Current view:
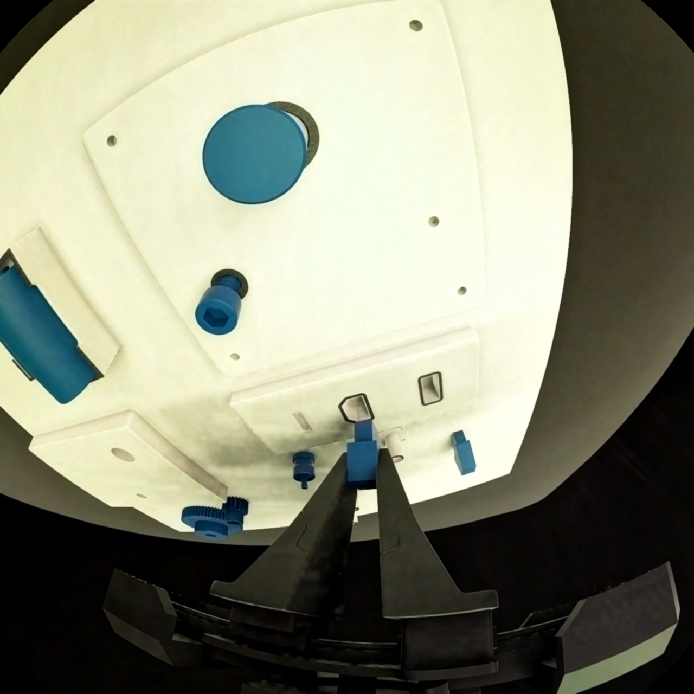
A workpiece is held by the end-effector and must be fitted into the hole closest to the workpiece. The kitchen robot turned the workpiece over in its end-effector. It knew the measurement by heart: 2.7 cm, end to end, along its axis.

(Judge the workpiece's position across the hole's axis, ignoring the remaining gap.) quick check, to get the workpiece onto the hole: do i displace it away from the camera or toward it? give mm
away from the camera, 2.4 mm
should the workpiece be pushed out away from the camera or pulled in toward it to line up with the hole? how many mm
pushed out away from the camera, 2.4 mm
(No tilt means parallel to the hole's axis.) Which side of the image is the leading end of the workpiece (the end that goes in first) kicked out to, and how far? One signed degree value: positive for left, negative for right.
-8°
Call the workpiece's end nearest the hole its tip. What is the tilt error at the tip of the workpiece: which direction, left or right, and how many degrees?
Right, 8°
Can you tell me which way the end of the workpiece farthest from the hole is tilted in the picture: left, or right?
Left
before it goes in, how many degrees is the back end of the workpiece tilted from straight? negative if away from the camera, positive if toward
-12°
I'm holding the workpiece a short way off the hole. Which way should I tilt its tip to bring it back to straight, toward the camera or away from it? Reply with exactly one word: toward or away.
away
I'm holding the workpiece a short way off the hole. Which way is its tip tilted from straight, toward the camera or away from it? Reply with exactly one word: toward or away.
toward
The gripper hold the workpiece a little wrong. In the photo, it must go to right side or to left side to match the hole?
Left side
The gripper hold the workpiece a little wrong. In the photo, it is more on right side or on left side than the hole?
Right side
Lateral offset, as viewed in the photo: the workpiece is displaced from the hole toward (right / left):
Right
